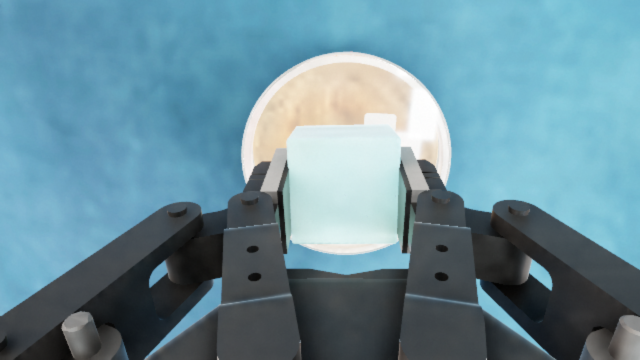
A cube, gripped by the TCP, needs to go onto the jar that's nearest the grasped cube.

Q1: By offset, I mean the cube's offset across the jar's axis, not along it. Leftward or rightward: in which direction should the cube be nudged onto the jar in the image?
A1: Rightward
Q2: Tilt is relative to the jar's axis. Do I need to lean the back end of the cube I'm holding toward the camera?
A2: No.
